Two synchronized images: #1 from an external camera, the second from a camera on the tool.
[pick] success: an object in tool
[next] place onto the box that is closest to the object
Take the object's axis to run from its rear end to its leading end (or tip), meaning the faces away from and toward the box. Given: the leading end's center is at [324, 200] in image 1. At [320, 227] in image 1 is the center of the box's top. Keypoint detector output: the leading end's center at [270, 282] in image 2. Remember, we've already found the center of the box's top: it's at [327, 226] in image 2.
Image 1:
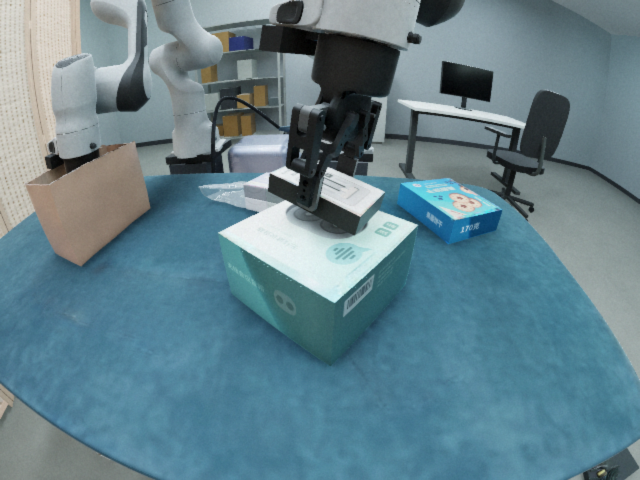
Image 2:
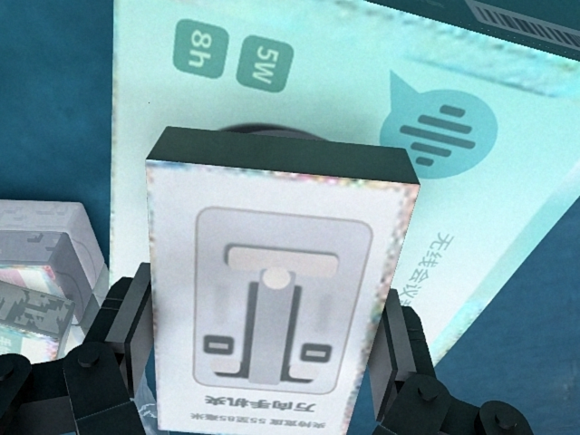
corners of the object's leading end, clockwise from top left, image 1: [265, 191], [302, 173], [380, 209], [354, 236]
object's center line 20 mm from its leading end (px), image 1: [328, 184]
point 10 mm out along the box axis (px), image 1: [320, 219]
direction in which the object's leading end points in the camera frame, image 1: [-0.18, 0.78, 0.61]
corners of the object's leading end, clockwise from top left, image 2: [165, 121], [406, 148], [343, 396], [171, 380]
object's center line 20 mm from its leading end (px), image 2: [266, 322]
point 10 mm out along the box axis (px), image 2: [328, 245]
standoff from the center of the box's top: 23.7 mm
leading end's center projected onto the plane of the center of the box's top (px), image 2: [274, 234]
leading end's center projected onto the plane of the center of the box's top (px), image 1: [324, 218]

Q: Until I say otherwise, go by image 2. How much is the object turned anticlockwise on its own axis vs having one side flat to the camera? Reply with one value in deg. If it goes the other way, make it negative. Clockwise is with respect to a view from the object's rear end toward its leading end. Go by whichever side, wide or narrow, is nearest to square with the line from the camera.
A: -0.8

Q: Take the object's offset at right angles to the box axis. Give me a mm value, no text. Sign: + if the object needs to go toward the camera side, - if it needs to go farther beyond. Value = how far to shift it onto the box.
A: 5.3

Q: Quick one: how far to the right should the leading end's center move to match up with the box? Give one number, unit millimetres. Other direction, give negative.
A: 20.3

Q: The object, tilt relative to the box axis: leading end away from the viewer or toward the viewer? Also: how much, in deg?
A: away, 11.2°

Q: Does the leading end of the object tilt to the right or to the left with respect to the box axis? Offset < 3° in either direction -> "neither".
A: neither

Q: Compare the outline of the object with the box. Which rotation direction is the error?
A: Counterclockwise

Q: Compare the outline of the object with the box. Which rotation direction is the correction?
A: Clockwise
